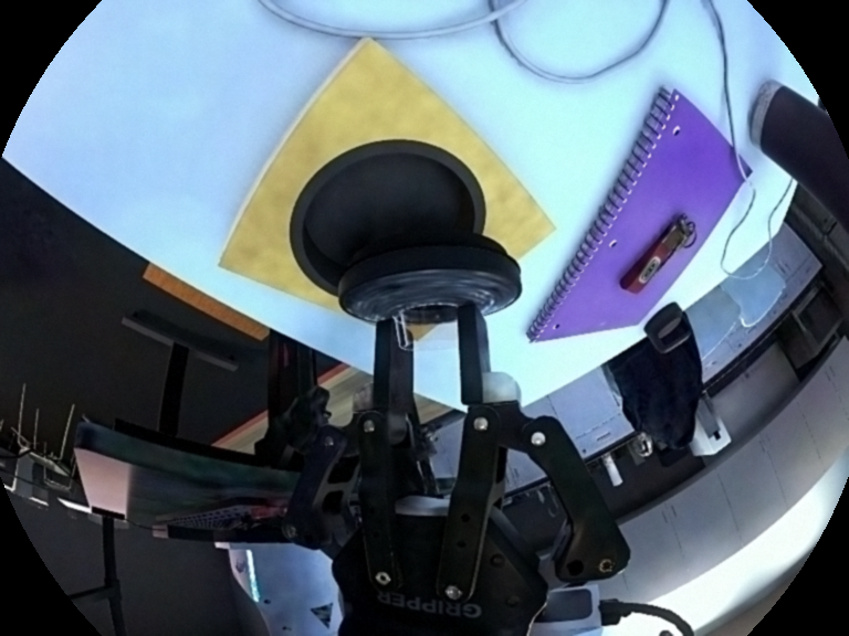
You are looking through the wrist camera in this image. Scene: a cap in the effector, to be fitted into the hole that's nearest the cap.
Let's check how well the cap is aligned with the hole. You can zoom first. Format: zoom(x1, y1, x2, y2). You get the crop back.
zoom(150, 60, 540, 450)
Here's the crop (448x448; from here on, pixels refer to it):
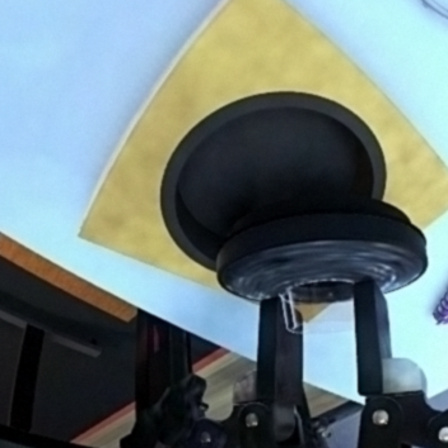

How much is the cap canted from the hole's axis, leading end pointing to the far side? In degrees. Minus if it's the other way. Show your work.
If it were straight, the cap would be seen about 45° from end-on
It's seen about 67° from end-on
Its tail end leans 67 - 45 = 22° to the far side, so its leading end points to the near side
=> -22

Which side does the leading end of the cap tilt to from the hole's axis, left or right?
Right

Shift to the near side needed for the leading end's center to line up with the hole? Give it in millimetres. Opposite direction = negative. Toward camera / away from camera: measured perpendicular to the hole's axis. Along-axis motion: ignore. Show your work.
Leading end at (320, 241), hole at (277, 201)
Gap along the axis ≈ 15.8 mm
Pushed straight in, it lands at (310, 215)
Its miss has a component of 24.0 px to the far side
Scale that way ≈ 1.93 px/mm
Offset = 24.0 / 1.93 = 12.4 mm
=> +12.4
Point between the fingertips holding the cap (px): (326, 298)
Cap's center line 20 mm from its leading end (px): (324, 291)
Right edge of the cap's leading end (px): (411, 233)
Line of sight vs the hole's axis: 37°
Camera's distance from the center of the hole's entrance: 14.0 cm
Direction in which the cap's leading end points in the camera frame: [-0.06, -0.97, 0.25]
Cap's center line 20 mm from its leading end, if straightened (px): (335, 279)
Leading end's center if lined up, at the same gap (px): (285, 227)
